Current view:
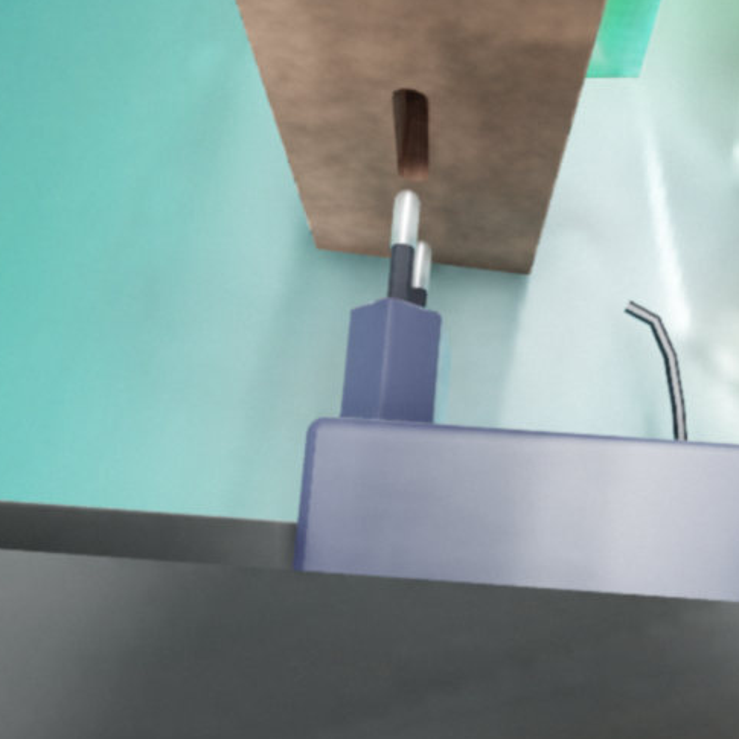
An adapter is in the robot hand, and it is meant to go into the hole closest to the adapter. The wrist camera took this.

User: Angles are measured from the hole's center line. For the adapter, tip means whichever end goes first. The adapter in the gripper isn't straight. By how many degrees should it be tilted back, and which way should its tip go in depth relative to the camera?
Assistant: 5°, tip away from the camera
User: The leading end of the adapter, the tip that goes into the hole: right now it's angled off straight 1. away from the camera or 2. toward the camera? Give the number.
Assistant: 2
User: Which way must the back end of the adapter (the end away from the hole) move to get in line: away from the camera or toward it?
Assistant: Toward it
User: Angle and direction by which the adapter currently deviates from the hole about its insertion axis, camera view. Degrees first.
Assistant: 5° counterclockwise
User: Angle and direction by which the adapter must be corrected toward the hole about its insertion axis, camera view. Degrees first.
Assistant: 5° clockwise
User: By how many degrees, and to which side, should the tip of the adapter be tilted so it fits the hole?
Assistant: 2° to the right
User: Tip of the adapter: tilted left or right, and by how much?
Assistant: Left by 2°
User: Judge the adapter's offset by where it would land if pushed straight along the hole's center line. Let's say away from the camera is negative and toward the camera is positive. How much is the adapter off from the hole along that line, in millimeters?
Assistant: -4.0 mm
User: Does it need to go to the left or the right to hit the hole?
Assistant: left
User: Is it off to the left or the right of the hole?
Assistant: right
